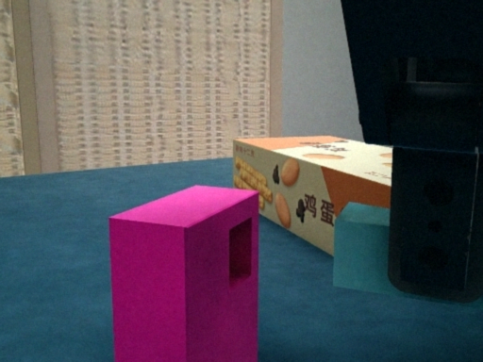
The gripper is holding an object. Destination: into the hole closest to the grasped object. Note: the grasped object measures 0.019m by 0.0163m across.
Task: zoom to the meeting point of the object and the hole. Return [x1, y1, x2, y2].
[180, 102, 440, 362]
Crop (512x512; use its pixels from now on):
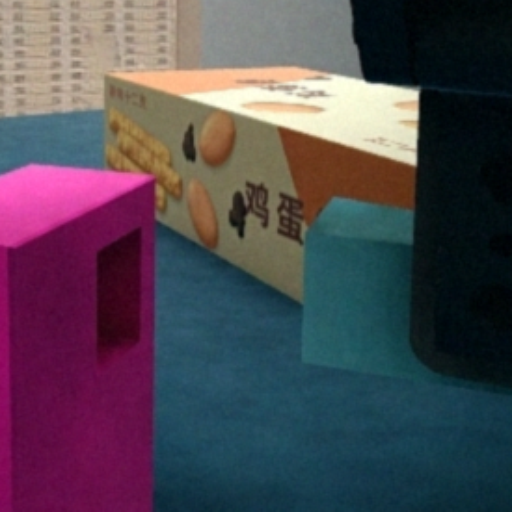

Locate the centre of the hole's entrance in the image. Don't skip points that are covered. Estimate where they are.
(119, 298)

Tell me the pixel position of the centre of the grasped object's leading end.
(318, 276)

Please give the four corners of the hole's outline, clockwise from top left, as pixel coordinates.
(96, 251), (141, 225), (140, 341), (96, 377)

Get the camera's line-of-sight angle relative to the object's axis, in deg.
77°

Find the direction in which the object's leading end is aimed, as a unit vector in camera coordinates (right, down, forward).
[-0.91, -0.09, 0.40]

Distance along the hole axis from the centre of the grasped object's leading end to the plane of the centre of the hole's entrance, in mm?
32 mm

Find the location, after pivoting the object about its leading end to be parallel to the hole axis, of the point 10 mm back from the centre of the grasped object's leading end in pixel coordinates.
(389, 285)

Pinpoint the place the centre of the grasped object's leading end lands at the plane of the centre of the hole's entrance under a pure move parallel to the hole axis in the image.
(109, 251)

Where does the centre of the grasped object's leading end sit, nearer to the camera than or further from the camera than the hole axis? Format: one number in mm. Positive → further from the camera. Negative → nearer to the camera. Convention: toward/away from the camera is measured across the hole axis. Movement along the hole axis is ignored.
-6

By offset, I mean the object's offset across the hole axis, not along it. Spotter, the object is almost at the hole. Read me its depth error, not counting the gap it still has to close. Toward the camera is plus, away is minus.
+6 mm

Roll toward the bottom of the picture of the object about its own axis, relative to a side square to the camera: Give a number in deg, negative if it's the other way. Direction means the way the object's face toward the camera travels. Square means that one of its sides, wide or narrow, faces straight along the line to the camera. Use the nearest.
23
